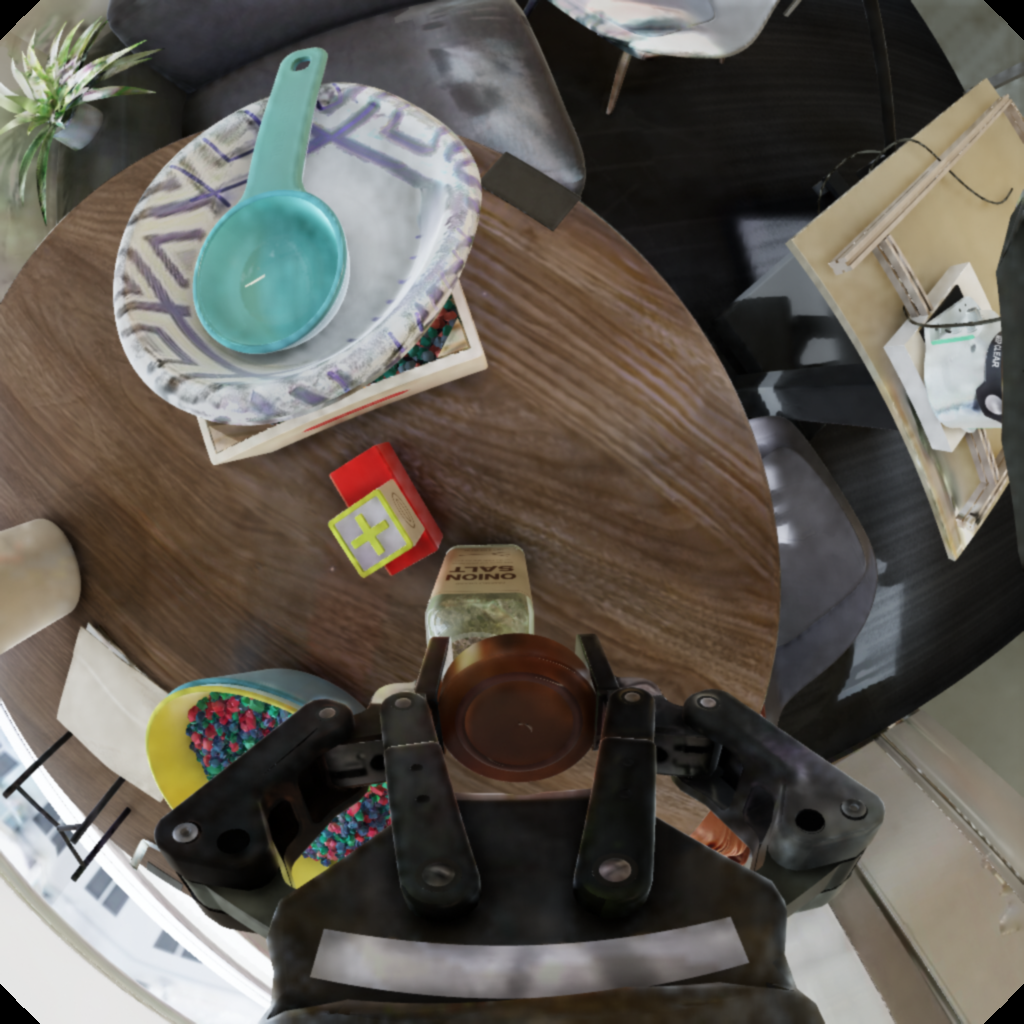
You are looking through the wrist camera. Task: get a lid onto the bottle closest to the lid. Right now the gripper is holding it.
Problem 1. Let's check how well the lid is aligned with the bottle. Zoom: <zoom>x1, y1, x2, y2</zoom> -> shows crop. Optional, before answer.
<zoom>390, 480, 670, 760</zoom>
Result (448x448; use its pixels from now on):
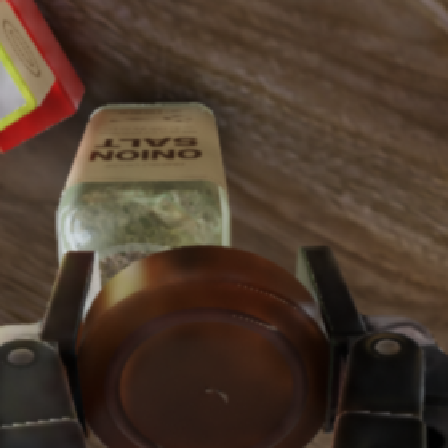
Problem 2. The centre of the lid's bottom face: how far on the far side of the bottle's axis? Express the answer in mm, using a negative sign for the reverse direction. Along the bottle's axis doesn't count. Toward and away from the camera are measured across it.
-12.3
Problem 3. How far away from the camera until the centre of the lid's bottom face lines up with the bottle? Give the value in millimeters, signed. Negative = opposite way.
12.3
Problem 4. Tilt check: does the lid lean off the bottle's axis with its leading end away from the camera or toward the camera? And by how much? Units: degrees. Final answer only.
Away, 1°
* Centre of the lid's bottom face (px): (204, 353)
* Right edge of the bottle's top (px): (228, 319)
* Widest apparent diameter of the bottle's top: 171 px
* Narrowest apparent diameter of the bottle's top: 142 px
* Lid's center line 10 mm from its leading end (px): (206, 385)
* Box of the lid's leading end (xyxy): [81, 244, 327, 445]
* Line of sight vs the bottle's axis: 32°
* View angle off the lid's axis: 34°
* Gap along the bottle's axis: 31.7 mm
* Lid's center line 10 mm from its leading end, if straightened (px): (206, 386)
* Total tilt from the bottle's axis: 1°
